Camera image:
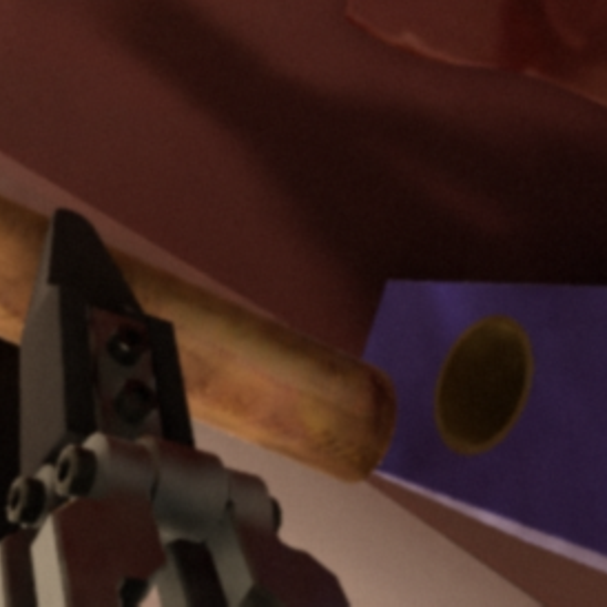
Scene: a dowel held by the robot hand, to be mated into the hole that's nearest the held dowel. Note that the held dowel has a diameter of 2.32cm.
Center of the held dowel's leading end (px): (363, 425)
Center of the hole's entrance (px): (480, 383)
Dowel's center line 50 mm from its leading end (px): (145, 329)
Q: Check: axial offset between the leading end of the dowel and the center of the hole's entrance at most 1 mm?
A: No
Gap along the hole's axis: 16.1 mm
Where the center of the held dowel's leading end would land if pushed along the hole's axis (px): (429, 455)
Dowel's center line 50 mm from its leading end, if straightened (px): (145, 326)
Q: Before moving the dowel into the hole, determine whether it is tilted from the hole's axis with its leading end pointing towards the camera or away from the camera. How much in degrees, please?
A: Away, 1°
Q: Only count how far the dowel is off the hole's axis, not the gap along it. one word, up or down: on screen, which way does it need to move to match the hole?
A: up
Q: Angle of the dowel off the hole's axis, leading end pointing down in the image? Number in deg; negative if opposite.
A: 0
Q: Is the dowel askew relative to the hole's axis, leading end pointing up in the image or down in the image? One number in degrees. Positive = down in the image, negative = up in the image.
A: 0
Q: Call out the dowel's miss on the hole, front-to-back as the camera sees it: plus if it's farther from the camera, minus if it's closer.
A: +7.3 mm
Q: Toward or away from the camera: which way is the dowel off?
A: Away from the camera
